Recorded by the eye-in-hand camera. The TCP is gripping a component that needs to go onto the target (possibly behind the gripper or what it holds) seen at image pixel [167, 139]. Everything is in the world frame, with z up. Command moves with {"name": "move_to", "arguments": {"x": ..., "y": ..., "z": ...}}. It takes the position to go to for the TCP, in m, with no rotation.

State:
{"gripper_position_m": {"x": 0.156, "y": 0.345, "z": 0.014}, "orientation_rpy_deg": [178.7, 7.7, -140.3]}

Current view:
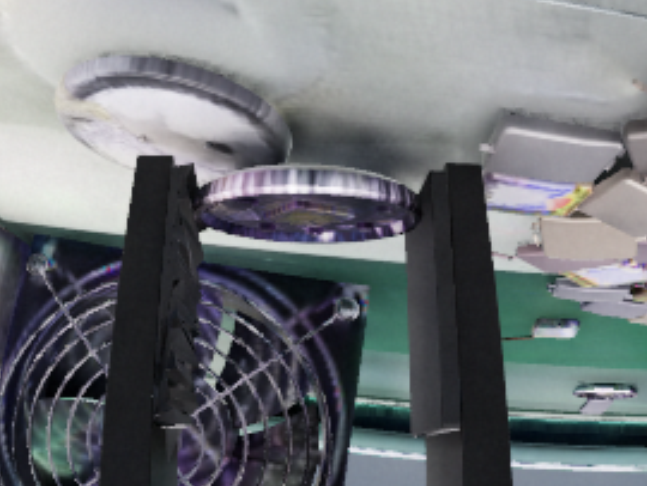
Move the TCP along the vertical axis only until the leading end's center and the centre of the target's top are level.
{"name": "move_to", "arguments": {"x": 0.156, "y": 0.345, "z": 0.006}}
